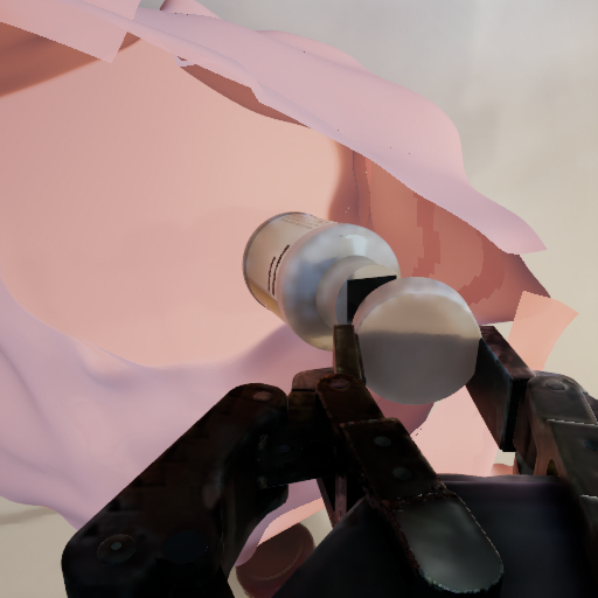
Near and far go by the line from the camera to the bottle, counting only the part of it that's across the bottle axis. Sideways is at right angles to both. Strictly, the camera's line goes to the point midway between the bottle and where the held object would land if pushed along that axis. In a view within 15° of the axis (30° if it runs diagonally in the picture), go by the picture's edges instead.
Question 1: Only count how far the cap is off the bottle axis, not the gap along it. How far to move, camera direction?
3 mm away from the camera.
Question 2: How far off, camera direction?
3 mm too close to the camera.
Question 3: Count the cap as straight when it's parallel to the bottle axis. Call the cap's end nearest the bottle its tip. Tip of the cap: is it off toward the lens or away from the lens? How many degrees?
Away from the lens, 19°
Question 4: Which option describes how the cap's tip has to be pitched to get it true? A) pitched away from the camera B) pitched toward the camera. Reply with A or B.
B
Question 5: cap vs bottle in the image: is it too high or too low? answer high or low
low
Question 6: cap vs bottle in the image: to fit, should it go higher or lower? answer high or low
high
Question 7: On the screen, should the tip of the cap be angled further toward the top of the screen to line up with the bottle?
No
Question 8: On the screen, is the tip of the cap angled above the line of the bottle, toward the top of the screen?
Yes
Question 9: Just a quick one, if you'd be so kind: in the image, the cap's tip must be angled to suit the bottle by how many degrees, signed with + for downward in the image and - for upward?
+20°
